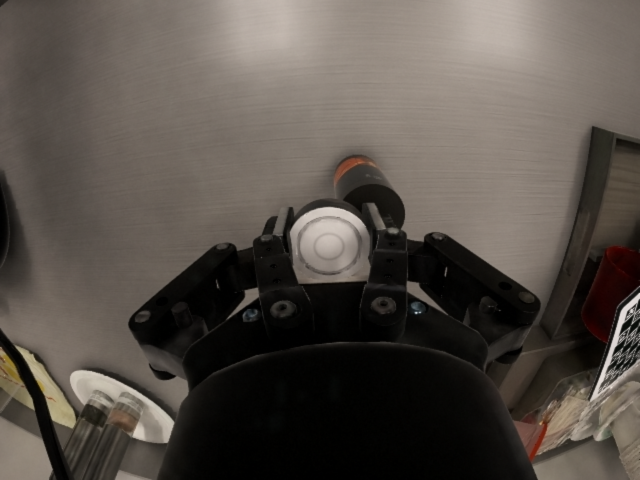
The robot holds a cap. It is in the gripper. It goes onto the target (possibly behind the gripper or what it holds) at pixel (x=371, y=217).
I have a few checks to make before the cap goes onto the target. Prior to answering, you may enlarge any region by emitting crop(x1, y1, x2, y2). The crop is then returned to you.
crop(210, 140, 460, 390)
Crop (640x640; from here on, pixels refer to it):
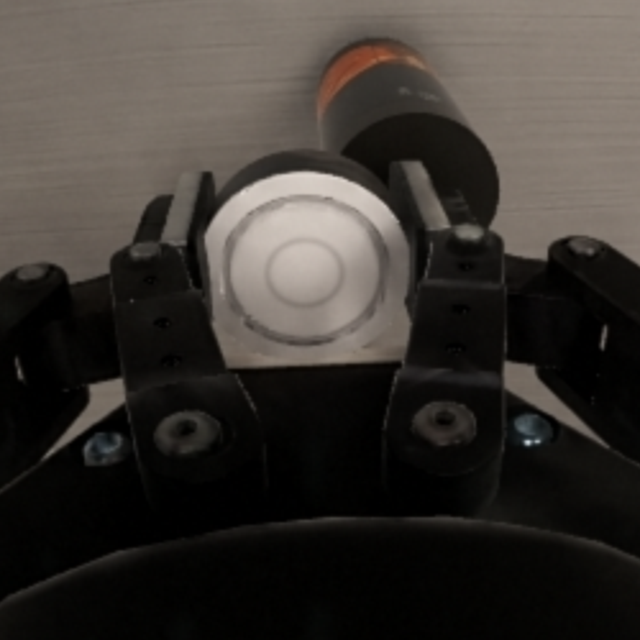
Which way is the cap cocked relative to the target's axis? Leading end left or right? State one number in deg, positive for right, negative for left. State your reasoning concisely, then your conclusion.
Leading end at (304, 244)
10 mm back along its center line: (304, 267)
If it were straight, that would be at (304, 267)
The difference has a component of 0.1 px left
At about 5.22 px/mm, that's 0.1 / 5.22 = 0.0 mm
Its rear end leans asin(0.0 / 10) = 0° that way
So: 0
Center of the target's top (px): (414, 197)
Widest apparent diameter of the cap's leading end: 200 px
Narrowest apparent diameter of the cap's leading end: 179 px
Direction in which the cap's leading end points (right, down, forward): [0.02, -0.46, 0.89]
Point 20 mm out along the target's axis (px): (427, 235)
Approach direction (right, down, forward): [0.01, -0.46, 0.89]
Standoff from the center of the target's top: 22.6 mm
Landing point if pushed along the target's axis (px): (303, 199)
